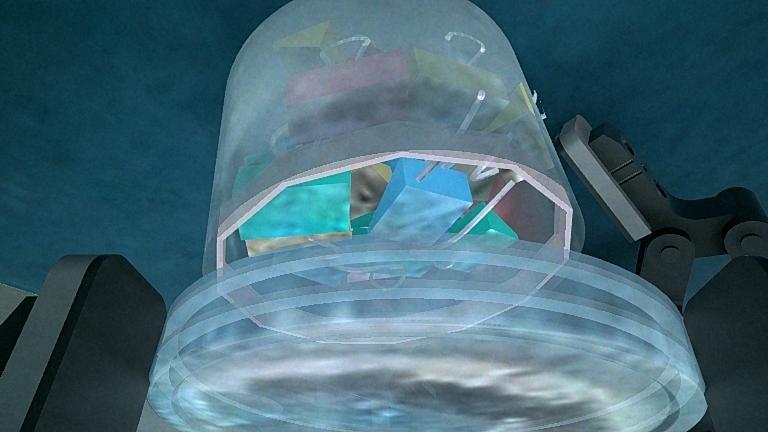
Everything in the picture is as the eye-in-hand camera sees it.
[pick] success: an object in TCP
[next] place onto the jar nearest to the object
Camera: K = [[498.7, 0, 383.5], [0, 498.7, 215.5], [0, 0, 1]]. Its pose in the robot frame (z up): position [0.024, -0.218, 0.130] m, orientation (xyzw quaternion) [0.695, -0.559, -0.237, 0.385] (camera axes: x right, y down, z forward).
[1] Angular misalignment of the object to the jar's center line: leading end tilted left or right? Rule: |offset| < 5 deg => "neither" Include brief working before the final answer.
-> Leading end at (416, 368)
10 mm back along its center line: (416, 417)
If it were straight, that would be at (423, 417)
The difference has a component of 6.7 px left
At about 5.01 px/mm, that's 6.7 / 5.01 = 1.3 mm
Its back end leans asin(1.3 / 10) = 7° that way, so its leading end points right
Answer: Right
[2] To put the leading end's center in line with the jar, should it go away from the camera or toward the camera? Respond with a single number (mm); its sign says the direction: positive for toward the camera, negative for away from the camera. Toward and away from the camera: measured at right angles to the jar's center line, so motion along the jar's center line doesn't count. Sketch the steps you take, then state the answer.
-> Leading end at (416, 368), jar at (395, 275)
Gap along the axis ≈ 29.3 mm
Pushed straight on, it lands at (399, 251)
Its miss has a component of 23.4 px toward the camera
Scale that way ≈ 2.0 px/mm
Offset = 23.4 / 2.0 = 11.7 mm
Answer: -11.7
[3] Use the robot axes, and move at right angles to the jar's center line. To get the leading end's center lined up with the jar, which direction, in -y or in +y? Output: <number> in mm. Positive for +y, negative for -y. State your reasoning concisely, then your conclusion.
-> Move right ≈ -1.9 mm, along [0.35, -0.94, 0.00]
Move away from the camera ≈ 11.7 mm, along [-0.94, -0.35, 0.00]
y: -1.9 × -0.94 + 11.7 × -0.35 = -2.3 mm
Answer: -2.3
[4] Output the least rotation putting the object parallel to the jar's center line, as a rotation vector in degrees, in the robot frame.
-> [7, 2, 0]
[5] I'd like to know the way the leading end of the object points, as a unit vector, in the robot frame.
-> [0.04, -0.13, -0.99]
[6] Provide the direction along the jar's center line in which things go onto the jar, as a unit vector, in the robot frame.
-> [0.00, 0.00, -1.00]
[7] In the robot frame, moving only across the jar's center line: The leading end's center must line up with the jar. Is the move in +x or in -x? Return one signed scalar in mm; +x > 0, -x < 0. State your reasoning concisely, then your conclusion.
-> Move right ≈ -1.9 mm, along [0.35, -0.94, 0.00]
Move away from the camera ≈ 11.7 mm, along [-0.94, -0.35, 0.00]
x: -1.9 × 0.35 + 11.7 × -0.94 = -11.7 mm
Answer: -11.7
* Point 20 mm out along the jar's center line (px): (405, 347)
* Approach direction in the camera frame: [-0.10, -0.80, 0.59]
